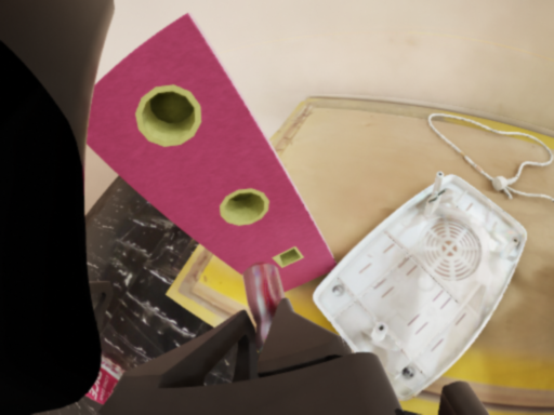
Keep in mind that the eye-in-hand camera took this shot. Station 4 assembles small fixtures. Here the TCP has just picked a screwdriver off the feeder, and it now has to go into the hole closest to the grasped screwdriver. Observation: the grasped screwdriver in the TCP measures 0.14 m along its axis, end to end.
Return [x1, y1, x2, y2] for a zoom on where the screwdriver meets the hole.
[150, 140, 320, 310]
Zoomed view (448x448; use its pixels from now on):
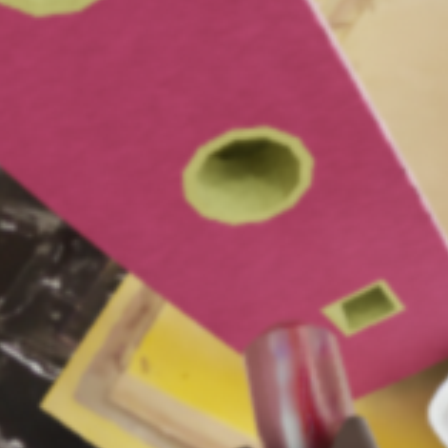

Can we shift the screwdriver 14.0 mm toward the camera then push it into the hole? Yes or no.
No. Tilt the screwdriver's back end 2° right and 5° toward the camera, pivoting on its leading end. Then make that move, and push it straight in.
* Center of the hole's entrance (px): [248, 178]
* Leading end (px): [285, 332]
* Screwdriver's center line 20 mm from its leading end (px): [304, 416]
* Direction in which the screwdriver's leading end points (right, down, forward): [-0.22, -0.75, 0.62]
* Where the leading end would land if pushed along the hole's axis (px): [257, 216]
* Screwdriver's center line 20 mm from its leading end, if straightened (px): [306, 412]
